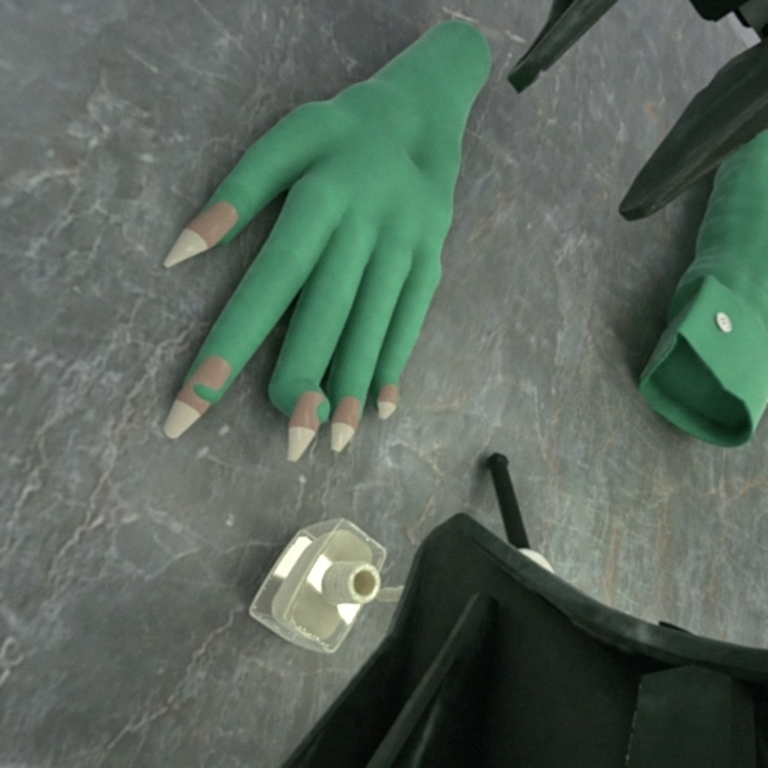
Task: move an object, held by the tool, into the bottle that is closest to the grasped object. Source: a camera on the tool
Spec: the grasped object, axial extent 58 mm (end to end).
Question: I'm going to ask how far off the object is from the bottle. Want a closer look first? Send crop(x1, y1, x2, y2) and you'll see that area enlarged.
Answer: crop(320, 550, 420, 650)
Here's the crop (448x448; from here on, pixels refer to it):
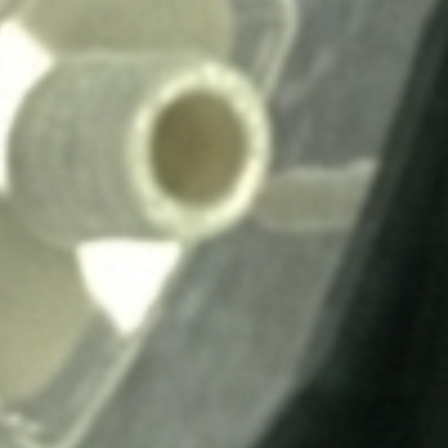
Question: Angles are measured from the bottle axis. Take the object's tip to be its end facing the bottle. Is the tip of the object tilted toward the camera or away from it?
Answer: away
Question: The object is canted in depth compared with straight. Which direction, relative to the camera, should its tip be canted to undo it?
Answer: Toward the camera
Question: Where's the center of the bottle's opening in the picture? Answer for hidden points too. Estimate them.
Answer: [198, 147]
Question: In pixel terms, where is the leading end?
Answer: [265, 200]
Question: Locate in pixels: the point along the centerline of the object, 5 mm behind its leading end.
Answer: [308, 199]
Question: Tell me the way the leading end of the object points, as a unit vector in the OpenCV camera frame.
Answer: [-0.51, 0.29, 0.81]
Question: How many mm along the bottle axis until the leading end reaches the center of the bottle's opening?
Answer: 7 mm
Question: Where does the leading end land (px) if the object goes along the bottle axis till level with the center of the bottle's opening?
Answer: [201, 199]
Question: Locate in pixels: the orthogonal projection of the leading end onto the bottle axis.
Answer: [262, 146]
